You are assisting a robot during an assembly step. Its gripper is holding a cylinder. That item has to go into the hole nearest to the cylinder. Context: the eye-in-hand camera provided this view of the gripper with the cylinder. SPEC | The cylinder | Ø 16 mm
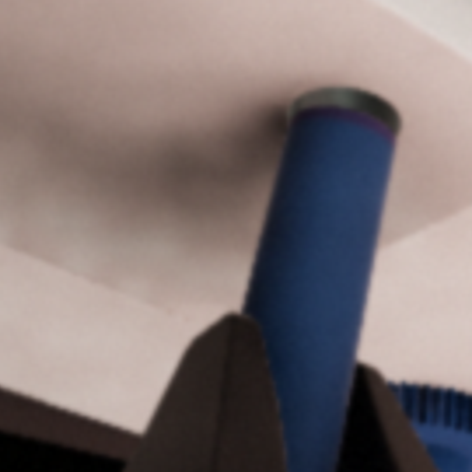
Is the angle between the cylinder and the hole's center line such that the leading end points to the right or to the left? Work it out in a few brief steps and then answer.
Leading end at (343, 130)
30 mm back along its center line: (298, 336)
If it were straight, that would be at (320, 328)
The difference has a component of 21.4 px to the left
At about 7.77 px/mm, that's 21.4 / 7.77 = 2.8 mm
Its rear end leans asin(2.8 / 30) = 5° that way, so its leading end points to the right
=> Right

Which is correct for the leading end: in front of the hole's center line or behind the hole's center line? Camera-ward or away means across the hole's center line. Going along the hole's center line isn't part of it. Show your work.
Leading end at (343, 130), hole at (344, 121)
Gap along the axis ≈ 3.0 mm
Pushed straight in, it lands at (345, 113)
Its miss has a component of 7.3 px toward the viewer
Scale that way ≈ 3.8 px/mm
Offset = 7.3 / 3.8 = 1.9 mm
=> In front

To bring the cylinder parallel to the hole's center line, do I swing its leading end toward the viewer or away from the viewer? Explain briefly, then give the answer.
Leading end at (343, 130)
30 mm back along its center line: (298, 336)
If it were straight, that would be at (320, 328)
The difference has a component of 13.4 px away from the viewer
At about 3.16 px/mm, that's 13.4 / 3.16 = 4.2 mm
Its rear end leans asin(4.2 / 30) = 8° that way, so its leading end points toward the viewer
=> Away
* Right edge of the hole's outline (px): (400, 127)
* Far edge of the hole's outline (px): (341, 151)
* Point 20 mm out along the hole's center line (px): (330, 242)
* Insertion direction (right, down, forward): [0.09, -0.75, 0.66]
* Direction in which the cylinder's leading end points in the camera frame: [0.19, -0.82, 0.54]
